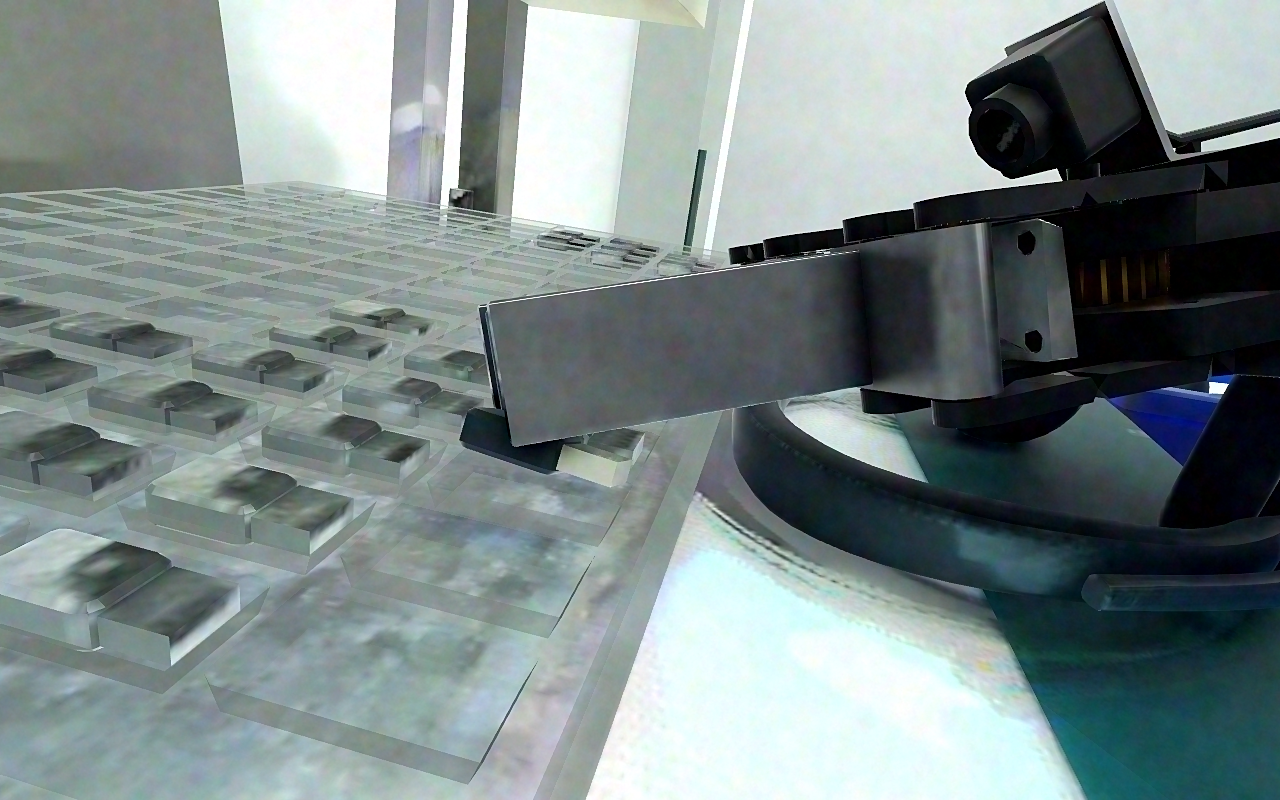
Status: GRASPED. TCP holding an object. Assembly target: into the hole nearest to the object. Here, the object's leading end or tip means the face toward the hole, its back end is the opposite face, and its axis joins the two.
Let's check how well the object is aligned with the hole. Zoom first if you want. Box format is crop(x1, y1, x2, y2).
crop(310, 240, 740, 670)
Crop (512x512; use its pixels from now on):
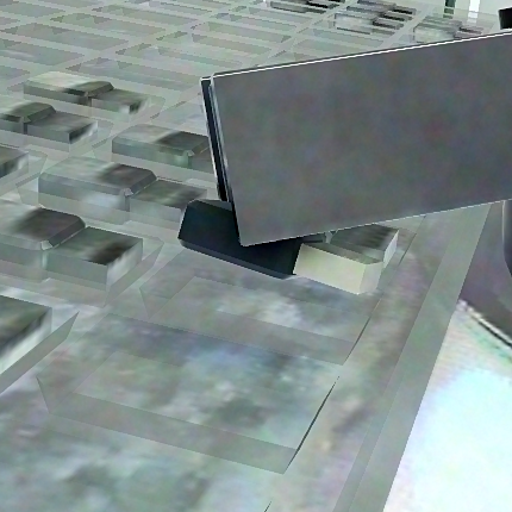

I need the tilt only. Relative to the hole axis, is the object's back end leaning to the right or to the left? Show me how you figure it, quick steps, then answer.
Leading end at (275, 270)
10 mm back along its center line: (294, 207)
If it were straight, that would be at (281, 209)
The difference has a component of 12.3 px to the right
At about 6.75 px/mm, that's 12.3 / 6.75 = 1.8 mm
Its back end leans asin(1.8 / 10) = 10° that way, so its leading end points to the left
Answer: right

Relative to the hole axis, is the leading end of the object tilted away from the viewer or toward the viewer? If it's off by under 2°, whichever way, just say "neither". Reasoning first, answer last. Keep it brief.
If it were straight, the object would be seen about 65° from end-on
It's seen about 82° from end-on
Its back end leans 82 - 65 = 17° away from the viewer, so its leading end points toward the viewer
Answer: toward

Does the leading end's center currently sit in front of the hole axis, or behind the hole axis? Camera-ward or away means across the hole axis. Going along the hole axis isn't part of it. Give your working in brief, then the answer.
Leading end at (275, 270), hole at (266, 289)
Gap along the axis ≈ 5.3 mm
Pushed straight in, it lands at (271, 302)
Its miss has a component of 11.8 px toward the viewer
Scale that way ≈ 2.94 px/mm
Offset = 11.8 / 2.94 = 4.0 mm
Answer: in front

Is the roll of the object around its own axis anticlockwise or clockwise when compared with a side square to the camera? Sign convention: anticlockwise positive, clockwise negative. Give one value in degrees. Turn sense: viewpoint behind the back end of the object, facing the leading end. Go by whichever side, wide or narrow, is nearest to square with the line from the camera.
-18

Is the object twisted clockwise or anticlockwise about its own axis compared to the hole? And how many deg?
clockwise, 4°

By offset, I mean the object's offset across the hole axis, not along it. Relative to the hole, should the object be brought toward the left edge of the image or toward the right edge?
It should be brought toward the left edge.

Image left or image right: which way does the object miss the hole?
Image right

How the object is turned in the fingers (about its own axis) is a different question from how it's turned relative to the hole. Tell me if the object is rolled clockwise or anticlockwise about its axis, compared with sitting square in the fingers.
clockwise

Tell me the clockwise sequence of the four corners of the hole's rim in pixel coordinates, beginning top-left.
(135, 291), (189, 244), (386, 288), (356, 343)

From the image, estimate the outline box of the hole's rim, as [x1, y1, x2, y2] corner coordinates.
[135, 244, 386, 343]

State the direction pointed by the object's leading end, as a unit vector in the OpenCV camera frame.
[-0.29, 0.96, 0.02]
